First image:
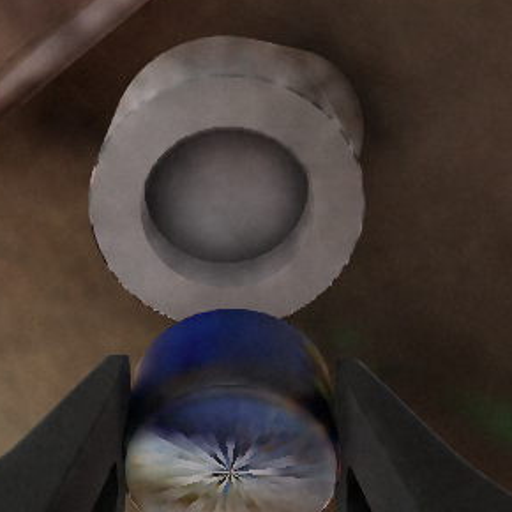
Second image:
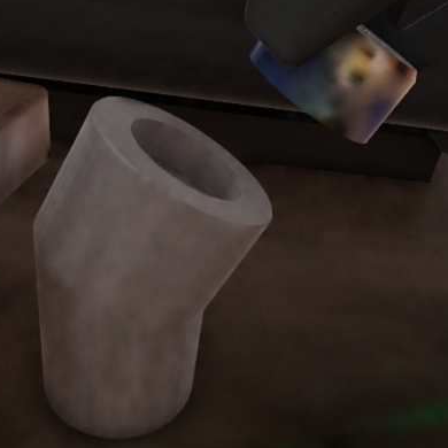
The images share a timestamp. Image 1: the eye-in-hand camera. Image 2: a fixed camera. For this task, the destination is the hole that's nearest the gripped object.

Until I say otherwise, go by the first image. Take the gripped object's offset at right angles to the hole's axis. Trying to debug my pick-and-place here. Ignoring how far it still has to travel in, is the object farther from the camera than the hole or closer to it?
Farther
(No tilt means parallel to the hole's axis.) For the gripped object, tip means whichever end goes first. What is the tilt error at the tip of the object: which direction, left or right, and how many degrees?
Right, 2°
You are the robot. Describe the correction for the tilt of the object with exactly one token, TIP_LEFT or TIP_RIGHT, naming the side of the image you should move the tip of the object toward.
TIP_LEFT
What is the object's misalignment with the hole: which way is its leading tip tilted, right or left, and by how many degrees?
Right, 2 degrees
